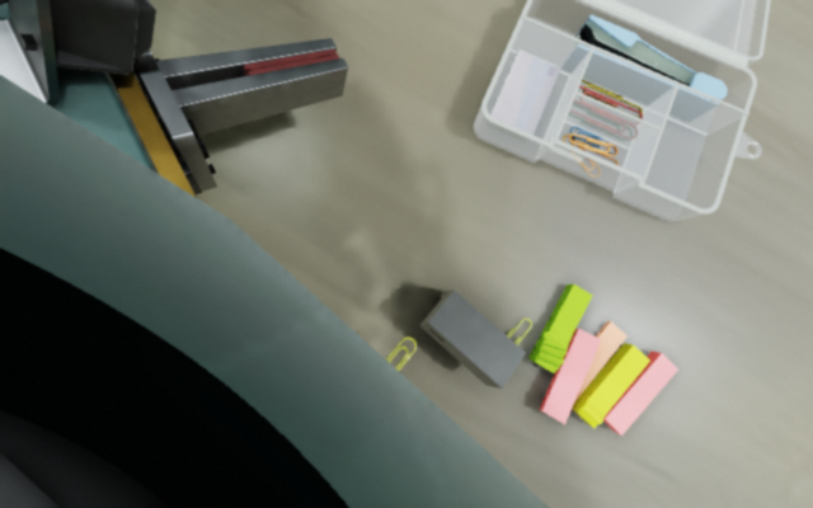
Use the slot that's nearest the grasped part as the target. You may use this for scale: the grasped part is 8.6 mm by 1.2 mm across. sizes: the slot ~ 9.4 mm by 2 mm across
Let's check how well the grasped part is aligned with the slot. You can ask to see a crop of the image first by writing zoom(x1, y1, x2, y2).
zoom(360, 260, 490, 390)
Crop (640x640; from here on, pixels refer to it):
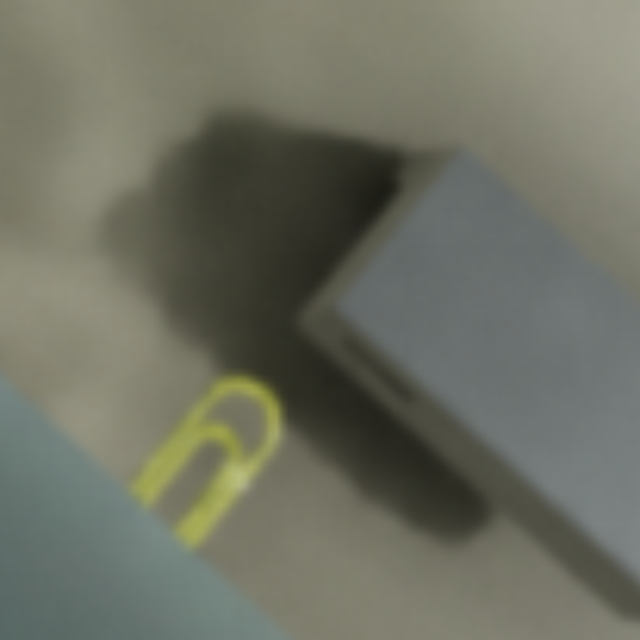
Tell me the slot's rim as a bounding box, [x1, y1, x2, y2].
[343, 338, 414, 402]
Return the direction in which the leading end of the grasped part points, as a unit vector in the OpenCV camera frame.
[0.65, -0.72, 0.23]
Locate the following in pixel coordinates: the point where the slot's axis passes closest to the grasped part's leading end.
(326, 437)
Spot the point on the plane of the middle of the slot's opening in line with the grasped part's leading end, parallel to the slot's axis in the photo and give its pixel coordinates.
(317, 323)
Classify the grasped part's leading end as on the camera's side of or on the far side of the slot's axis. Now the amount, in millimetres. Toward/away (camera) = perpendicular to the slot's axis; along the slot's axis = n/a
Unclear from this view: probably between 9.0 mm to the camera's side and 3.0 mm to the far side. A closer look or another angle would help.
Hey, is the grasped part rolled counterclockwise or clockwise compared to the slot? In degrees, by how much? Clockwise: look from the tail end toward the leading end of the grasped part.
Unclear from this view: somewhere between 10° clockwise and 24° counterclockwise. I'd look again from closer, or from another side.
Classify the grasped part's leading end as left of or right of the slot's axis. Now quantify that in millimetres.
7.7 mm left
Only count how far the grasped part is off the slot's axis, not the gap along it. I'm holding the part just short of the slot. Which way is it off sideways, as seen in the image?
Left.
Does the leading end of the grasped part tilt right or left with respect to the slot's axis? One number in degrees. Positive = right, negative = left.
+1
